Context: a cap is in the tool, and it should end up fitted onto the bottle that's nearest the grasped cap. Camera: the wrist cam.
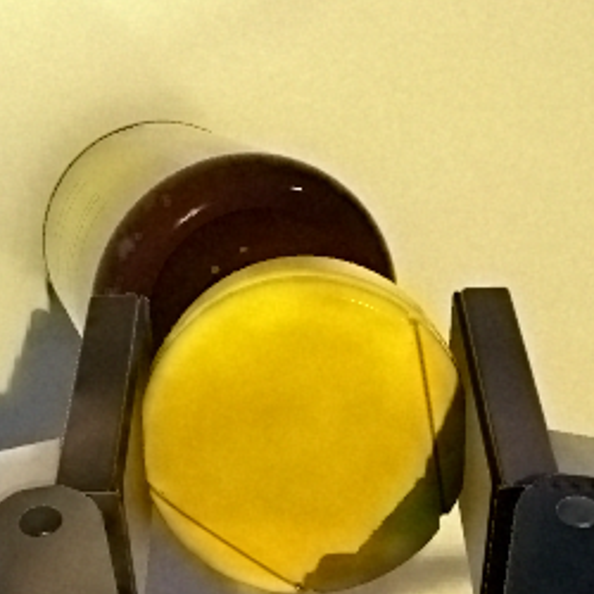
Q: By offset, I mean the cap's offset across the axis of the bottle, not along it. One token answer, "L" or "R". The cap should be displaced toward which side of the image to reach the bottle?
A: R
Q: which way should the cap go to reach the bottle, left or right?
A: right
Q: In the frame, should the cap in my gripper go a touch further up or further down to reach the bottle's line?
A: up
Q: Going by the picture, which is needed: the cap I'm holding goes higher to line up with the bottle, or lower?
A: higher
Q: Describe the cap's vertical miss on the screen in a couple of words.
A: Too far down
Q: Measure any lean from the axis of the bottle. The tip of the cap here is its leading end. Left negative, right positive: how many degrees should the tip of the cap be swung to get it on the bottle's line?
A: -17°
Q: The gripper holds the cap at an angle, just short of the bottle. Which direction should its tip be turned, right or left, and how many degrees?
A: Left, 17 degrees
